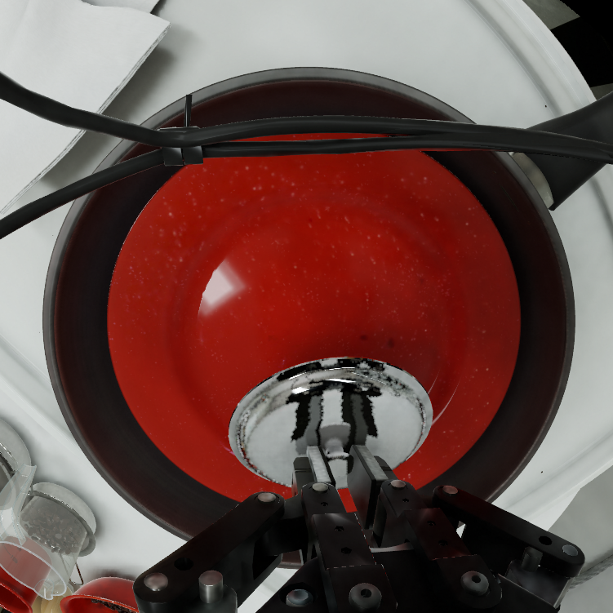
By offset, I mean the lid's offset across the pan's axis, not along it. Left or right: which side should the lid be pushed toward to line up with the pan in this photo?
left
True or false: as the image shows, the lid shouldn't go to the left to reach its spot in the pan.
False
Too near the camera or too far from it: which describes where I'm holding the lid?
Too far from it.
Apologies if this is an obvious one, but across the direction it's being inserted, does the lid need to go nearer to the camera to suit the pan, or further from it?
nearer
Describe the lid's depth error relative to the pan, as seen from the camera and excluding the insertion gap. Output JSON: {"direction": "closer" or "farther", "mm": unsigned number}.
{"direction": "farther", "mm": 11.6}
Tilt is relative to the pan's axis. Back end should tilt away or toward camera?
toward
